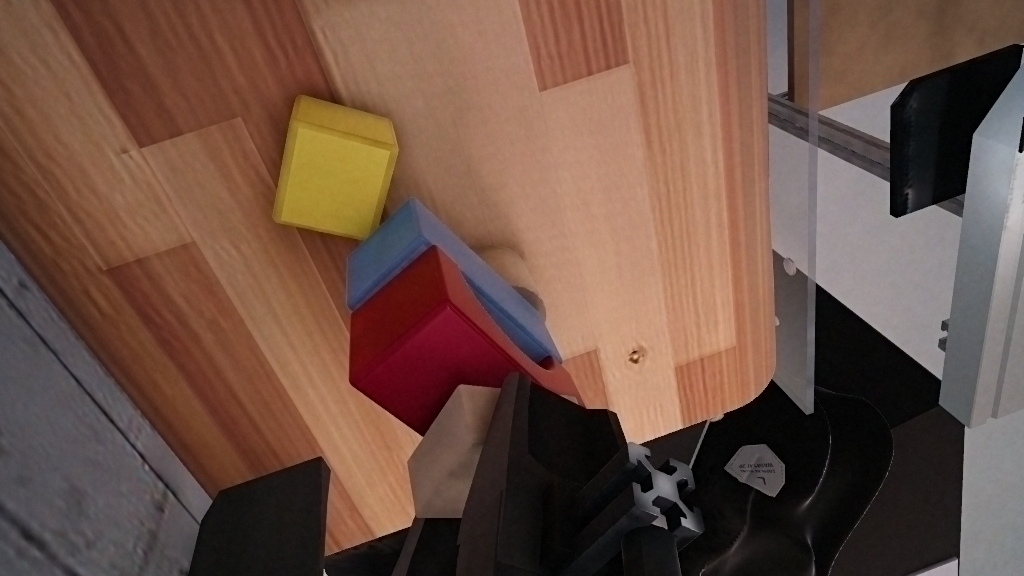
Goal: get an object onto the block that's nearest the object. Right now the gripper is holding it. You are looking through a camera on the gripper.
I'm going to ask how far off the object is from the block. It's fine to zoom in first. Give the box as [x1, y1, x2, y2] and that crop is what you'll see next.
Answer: [210, 56, 730, 576]
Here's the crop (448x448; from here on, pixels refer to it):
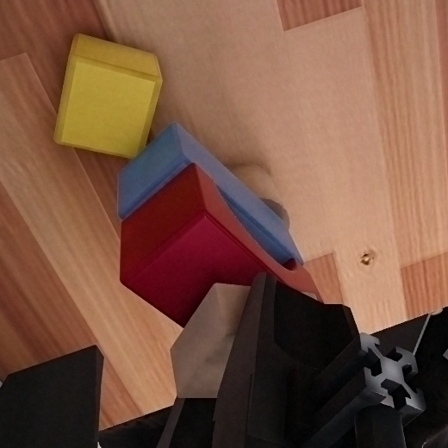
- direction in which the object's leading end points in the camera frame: [-0.26, -0.70, 0.67]
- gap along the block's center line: 6 mm
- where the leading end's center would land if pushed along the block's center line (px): (237, 305)

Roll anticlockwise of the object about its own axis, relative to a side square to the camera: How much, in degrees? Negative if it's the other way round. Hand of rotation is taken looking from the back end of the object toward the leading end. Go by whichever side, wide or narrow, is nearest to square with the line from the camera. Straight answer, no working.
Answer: -35

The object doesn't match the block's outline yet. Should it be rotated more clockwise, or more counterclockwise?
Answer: It should be rotated more clockwise.

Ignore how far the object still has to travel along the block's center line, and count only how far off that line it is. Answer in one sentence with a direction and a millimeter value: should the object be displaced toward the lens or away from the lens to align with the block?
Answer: It should be displaced 2 mm away from the lens.

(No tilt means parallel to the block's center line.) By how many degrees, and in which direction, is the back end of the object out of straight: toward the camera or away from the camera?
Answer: 15°, away from the camera
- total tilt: 15°
